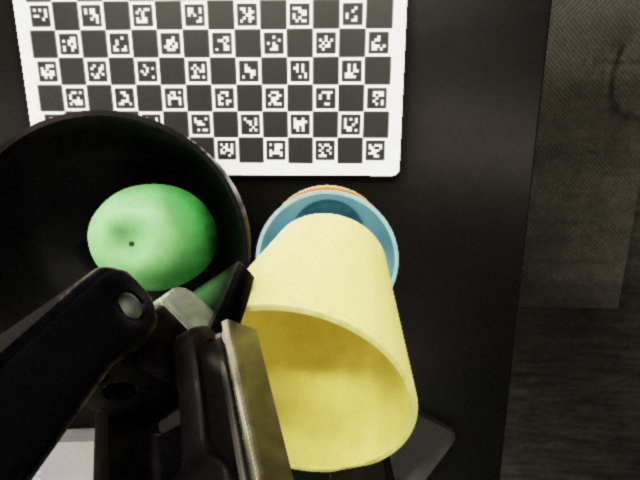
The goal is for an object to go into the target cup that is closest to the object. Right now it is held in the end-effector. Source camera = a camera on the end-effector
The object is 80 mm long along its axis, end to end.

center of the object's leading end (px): (328, 263)
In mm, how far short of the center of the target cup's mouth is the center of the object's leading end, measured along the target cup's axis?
Unclear when looking along the axis: roughly 6 to 27 mm. A side view would help.
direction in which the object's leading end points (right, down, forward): [0.16, -0.49, 0.86]
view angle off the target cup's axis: 15°
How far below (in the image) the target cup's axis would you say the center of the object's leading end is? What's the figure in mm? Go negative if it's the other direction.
-3.2
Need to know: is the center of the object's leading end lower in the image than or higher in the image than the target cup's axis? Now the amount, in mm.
higher, 3.2 mm
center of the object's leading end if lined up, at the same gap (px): (326, 269)
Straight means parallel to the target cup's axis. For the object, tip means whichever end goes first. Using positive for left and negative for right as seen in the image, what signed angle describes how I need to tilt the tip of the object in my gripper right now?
8°
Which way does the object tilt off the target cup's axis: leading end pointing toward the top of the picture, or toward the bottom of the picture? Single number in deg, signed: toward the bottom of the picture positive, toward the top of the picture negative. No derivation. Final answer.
-18
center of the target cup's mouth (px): (326, 262)
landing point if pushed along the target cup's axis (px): (328, 256)
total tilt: 20°
